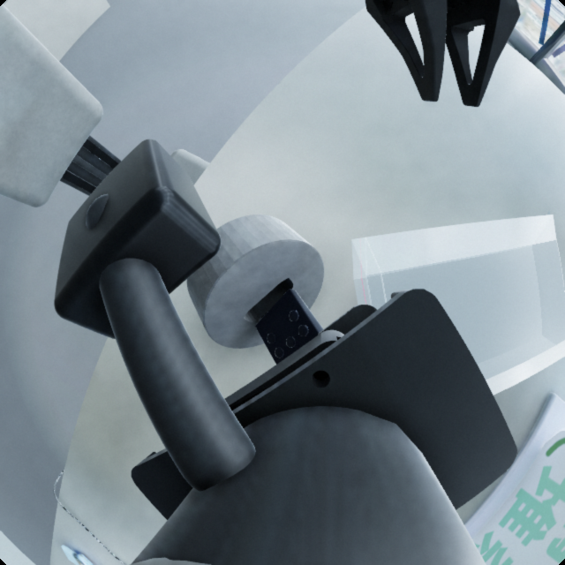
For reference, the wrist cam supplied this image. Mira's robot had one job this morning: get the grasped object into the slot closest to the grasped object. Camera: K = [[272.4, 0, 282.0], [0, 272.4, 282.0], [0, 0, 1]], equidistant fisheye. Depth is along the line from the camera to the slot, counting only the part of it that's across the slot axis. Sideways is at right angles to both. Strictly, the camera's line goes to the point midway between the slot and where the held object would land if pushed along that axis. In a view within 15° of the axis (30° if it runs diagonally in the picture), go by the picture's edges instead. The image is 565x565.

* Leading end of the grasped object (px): x=275, y=307
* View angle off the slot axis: 52°
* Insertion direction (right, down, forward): [-0.51, -0.58, 0.63]
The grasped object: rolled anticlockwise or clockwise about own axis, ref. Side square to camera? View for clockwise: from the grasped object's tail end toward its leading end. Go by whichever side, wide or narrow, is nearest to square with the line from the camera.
Anticlockwise
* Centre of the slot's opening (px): x=269, y=301
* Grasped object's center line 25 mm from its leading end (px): x=294, y=338
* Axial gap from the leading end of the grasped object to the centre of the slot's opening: 5 mm
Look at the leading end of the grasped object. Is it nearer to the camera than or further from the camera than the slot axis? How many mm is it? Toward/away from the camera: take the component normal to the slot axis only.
Further, 3 mm
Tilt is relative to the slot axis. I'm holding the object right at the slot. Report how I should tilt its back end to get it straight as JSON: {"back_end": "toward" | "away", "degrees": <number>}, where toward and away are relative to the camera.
{"back_end": "toward", "degrees": 10}
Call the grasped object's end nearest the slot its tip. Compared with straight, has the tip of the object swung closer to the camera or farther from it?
closer
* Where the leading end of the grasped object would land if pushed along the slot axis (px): x=271, y=303
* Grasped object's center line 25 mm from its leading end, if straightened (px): x=295, y=334
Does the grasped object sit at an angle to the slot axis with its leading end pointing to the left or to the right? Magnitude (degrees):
Right, 6°
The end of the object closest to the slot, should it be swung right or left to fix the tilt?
It should be swung left.
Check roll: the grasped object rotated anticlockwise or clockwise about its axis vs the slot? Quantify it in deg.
Anticlockwise, 23°
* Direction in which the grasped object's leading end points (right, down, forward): [-0.48, -0.73, 0.49]
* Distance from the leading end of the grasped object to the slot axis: 3 mm
